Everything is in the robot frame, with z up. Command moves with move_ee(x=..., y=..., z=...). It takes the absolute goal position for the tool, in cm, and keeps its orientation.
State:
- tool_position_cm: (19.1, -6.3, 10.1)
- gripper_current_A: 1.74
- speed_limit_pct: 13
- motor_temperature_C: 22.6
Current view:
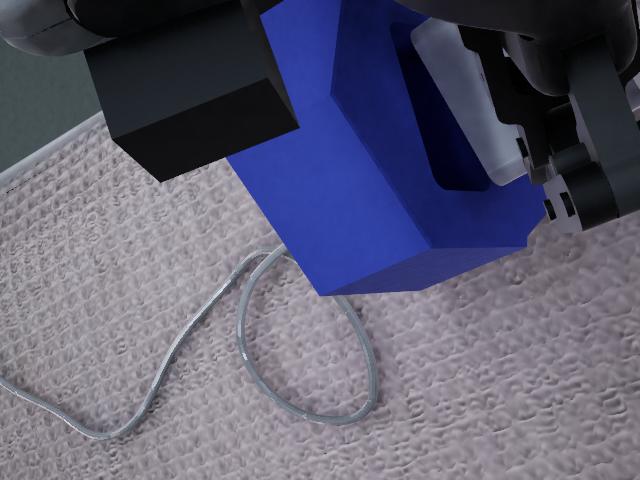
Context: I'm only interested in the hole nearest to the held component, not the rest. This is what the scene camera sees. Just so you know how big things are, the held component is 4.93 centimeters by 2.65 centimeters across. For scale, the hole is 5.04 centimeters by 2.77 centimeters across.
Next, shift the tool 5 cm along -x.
move_ee(x=14.1, y=-6.3, z=10.1)
